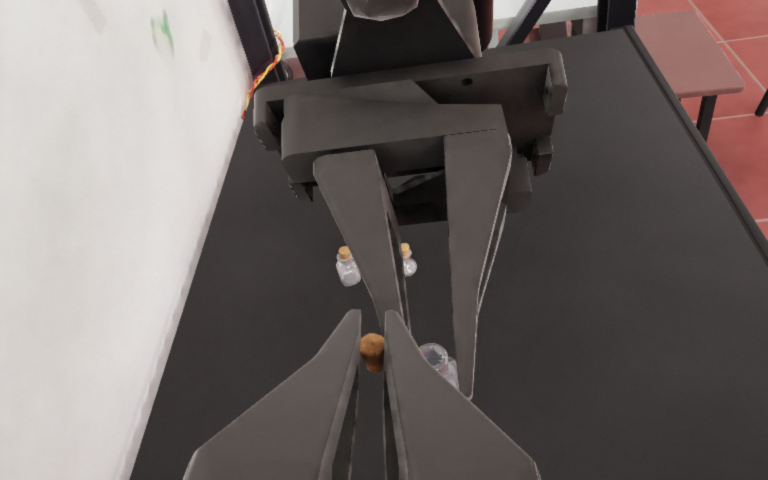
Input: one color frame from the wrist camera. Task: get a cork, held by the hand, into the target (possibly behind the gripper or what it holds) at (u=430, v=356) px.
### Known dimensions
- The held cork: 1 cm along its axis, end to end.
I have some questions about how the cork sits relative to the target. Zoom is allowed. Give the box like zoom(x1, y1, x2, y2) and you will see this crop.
zoom(310, 300, 480, 470)
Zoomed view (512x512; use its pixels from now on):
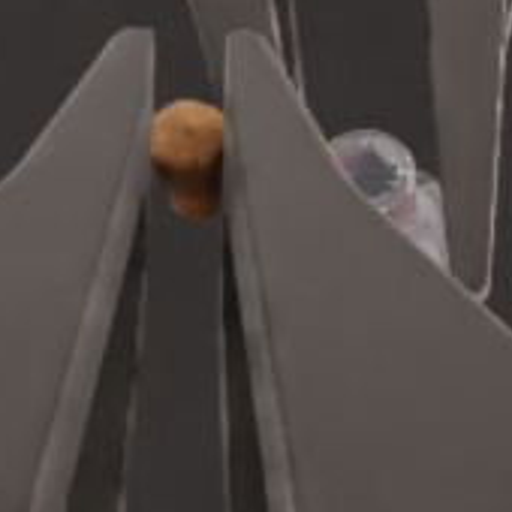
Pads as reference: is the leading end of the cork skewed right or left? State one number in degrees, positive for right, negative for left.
+10
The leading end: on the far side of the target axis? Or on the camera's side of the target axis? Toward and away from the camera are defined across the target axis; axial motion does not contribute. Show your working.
Leading end at [202, 198], target at [362, 170]
Gap along the axis ≈ 11.6 mm
Pushed straight in, it lands at [222, 270]
Its miss has a component of 66.5 px towards the camera
Scale that way ≈ 8.61 px/mm
Offset = 66.5 / 8.61 = 7.7 mm
Answer: camera's side
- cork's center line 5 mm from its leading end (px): [193, 165]
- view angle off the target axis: 37°
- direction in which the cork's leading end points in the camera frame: [0.15, 0.73, 0.67]
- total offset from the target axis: 17.2 mm
